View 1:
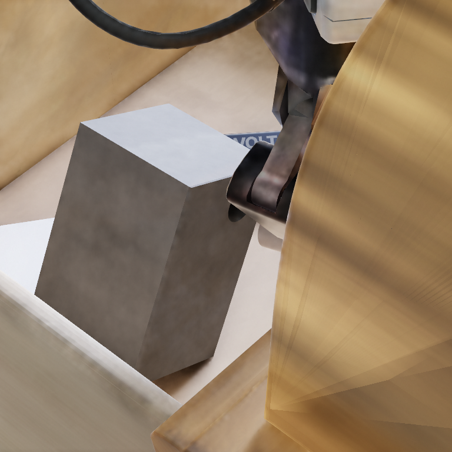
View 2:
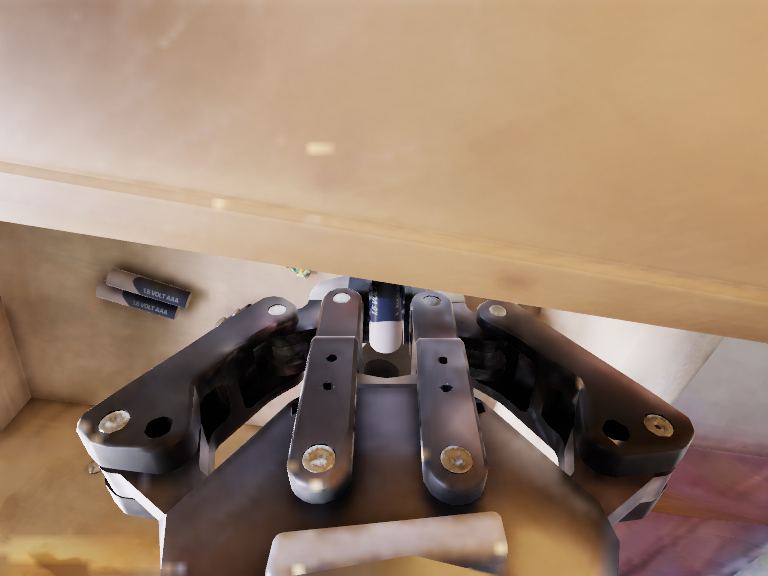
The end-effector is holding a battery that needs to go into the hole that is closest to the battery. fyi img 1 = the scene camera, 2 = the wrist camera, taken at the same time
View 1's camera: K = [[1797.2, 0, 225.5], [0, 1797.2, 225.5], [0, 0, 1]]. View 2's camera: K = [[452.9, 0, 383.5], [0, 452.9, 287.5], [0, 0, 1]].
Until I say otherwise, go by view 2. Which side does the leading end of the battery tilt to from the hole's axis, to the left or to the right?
Right
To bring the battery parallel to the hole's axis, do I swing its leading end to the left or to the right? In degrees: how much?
Left, 7°
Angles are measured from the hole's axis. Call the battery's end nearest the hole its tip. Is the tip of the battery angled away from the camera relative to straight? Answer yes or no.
yes
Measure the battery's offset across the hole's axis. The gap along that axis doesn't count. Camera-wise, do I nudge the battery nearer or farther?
nearer
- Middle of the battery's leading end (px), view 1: (264, 227)
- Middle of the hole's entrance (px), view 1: (242, 202)
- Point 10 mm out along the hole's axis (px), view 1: (262, 214)
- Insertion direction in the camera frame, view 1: [-0.76, -0.45, 0.46]
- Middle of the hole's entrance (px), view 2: (381, 371)
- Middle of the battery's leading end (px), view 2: (385, 343)
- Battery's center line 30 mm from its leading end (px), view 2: (386, 293)
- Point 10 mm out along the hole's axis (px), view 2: (384, 354)
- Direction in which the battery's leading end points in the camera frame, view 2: [-0.01, 0.75, 0.66]
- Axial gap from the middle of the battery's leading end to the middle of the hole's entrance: 11 mm
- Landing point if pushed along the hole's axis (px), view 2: (381, 362)
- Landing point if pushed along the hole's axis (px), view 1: (242, 214)
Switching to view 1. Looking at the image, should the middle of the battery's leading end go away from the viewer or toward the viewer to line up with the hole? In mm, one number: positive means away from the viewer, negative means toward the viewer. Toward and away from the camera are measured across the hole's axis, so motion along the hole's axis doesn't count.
-5
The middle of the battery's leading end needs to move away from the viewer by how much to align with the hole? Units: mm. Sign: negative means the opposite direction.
-5
